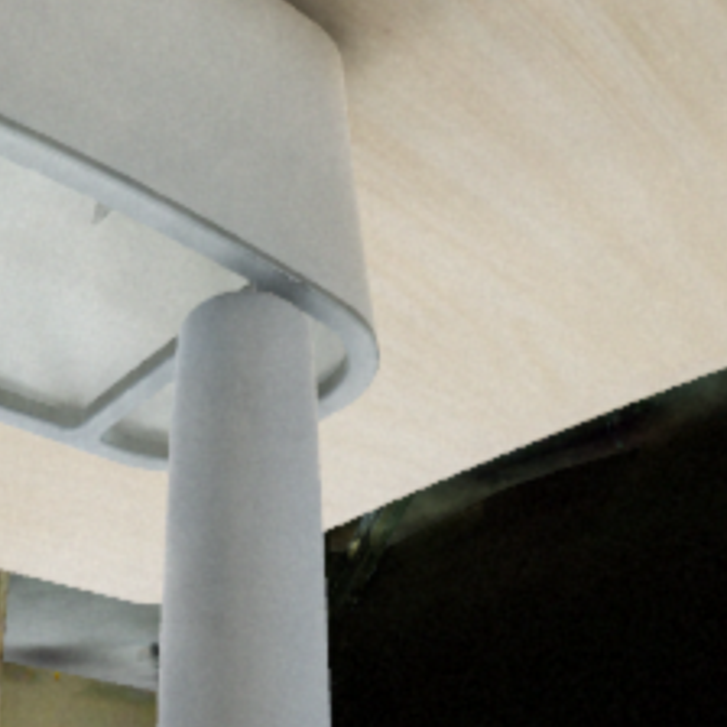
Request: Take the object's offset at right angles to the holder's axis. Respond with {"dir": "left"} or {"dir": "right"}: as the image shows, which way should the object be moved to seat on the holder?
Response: {"dir": "left"}

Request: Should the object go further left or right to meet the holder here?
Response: left

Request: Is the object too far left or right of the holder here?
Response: right

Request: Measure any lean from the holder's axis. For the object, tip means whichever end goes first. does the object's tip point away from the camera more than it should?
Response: yes

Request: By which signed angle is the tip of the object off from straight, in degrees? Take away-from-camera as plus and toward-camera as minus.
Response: +7°

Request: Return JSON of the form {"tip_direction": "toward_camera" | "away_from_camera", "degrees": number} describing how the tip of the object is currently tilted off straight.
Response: {"tip_direction": "away_from_camera", "degrees": 7}

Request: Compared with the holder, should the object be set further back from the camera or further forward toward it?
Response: Further back

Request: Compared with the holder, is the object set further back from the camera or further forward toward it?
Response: Further forward

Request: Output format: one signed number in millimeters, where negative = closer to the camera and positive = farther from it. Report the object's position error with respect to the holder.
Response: -31.2
